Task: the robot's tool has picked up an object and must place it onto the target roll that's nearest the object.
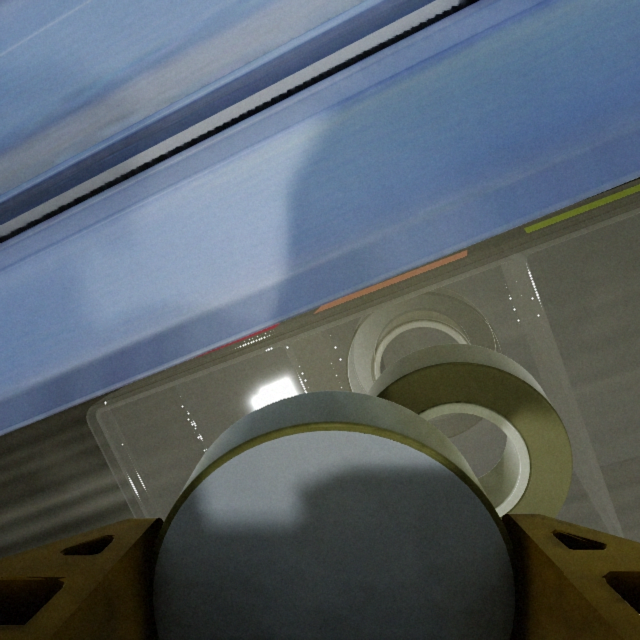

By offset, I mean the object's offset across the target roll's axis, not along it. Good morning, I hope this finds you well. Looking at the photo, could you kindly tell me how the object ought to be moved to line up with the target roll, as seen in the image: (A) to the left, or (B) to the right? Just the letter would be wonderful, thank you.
B

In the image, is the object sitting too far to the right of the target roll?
No

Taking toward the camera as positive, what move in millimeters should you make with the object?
-8 mm

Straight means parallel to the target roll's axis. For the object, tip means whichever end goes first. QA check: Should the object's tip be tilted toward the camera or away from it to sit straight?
The tip should be tilted 5° toward the camera.

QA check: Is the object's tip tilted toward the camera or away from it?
The tip is tilted 5° away from the camera.

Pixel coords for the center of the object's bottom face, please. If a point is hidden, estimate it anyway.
(332, 539)

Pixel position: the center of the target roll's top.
(458, 467)

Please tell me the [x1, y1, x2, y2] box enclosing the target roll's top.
[350, 363, 573, 562]

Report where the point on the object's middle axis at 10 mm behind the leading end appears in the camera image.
(332, 571)

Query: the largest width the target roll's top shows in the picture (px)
224

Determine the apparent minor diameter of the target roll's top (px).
198

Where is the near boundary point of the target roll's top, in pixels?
(463, 362)

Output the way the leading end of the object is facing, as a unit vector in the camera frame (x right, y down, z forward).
[0.02, -0.14, 0.99]

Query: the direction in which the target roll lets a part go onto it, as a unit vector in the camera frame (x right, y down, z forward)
[0.16, -0.22, 0.96]

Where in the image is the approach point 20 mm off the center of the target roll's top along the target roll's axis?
(465, 510)

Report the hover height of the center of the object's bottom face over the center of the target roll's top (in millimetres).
46

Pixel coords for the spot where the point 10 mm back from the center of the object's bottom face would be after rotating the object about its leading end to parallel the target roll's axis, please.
(324, 575)

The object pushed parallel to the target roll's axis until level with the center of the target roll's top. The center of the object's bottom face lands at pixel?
(357, 431)
